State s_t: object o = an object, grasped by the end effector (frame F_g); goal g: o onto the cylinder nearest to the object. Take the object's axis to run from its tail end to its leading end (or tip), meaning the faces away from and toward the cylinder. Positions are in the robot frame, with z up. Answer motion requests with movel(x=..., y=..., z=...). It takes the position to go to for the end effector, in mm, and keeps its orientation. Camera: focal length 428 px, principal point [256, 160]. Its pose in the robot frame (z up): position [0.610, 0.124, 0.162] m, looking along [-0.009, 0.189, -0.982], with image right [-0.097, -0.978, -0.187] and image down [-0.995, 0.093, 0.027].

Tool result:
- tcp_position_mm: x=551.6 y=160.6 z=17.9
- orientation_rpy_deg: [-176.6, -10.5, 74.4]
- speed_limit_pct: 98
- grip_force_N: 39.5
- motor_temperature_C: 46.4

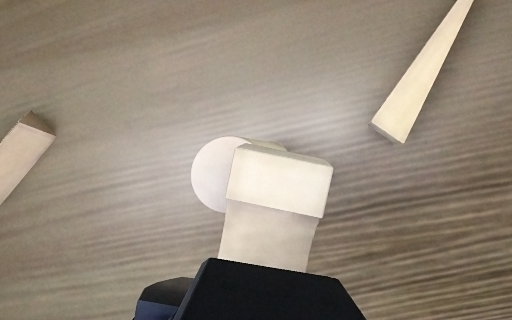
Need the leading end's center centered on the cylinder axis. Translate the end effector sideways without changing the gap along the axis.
movel(x=574.2, y=174.2, z=17.9)
